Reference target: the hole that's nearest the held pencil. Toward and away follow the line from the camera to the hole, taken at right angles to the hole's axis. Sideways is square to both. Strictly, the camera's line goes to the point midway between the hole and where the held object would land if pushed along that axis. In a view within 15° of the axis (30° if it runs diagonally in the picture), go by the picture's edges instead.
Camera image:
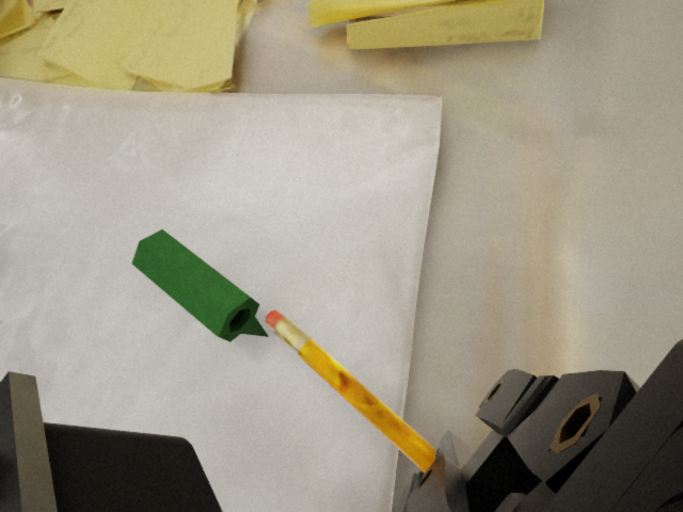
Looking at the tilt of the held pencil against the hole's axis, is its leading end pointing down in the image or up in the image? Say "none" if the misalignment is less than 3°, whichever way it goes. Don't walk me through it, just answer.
Up
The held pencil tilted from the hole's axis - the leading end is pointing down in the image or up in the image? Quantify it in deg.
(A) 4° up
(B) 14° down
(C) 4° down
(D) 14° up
A
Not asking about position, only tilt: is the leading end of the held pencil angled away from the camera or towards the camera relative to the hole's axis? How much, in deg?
3° towards
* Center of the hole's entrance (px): [240, 320]
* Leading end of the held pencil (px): [269, 314]
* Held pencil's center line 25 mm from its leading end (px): [316, 357]
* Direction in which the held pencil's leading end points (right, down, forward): [-0.74, -0.59, 0.32]
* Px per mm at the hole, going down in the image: 2.7
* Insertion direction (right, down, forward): [-0.78, -0.51, 0.36]
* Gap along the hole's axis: 8.2 mm
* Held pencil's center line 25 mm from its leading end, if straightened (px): [319, 353]
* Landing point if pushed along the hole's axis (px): [254, 302]
